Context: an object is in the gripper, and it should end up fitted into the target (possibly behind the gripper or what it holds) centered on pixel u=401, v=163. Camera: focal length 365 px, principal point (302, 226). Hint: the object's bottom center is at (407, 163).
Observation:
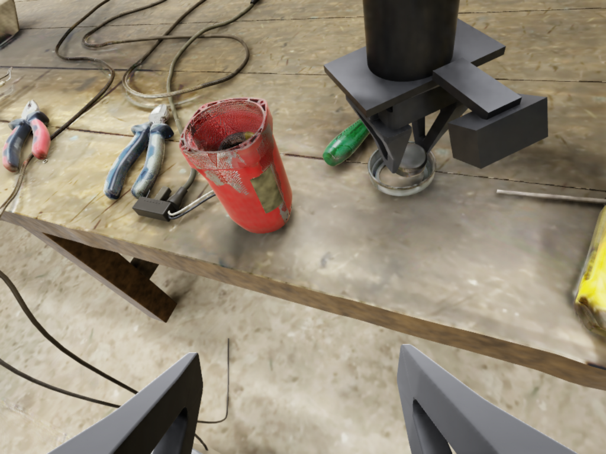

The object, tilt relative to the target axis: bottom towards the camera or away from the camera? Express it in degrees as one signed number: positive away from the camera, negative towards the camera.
9
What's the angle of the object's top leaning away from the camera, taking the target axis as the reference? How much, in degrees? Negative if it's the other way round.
-9
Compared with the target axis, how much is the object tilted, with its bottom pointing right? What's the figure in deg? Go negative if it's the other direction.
-5
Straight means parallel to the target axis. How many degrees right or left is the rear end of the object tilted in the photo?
5° right.
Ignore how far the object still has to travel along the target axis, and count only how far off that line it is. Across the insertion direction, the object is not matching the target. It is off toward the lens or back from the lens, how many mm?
Toward the lens, 7.3 mm.
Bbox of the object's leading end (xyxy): [390, 149, 425, 177]
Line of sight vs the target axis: 45 degrees
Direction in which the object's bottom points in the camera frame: [0.14, 0.44, 0.89]
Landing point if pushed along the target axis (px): (407, 168)
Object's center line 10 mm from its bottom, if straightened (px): (408, 155)
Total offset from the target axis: 9.4 mm
